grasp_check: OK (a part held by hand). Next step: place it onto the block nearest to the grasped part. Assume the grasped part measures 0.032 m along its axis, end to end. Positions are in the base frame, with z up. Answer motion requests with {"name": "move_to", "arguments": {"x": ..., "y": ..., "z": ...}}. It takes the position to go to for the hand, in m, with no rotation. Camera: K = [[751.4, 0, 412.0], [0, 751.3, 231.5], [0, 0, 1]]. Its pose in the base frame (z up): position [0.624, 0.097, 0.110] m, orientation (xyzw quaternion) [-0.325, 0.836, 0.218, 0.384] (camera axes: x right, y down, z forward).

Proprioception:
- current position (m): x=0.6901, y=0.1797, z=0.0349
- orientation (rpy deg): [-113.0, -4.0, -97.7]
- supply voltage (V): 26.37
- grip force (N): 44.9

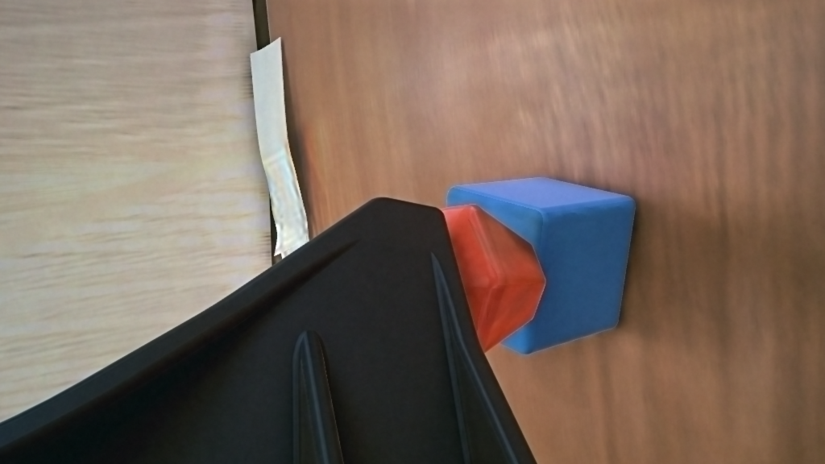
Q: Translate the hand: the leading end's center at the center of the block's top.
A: {"name": "move_to", "arguments": {"x": 0.7035, "y": 0.1926, "z": 0.0263}}

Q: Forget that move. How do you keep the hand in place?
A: {"name": "move_to", "arguments": {"x": 0.6901, "y": 0.1797, "z": 0.0349}}
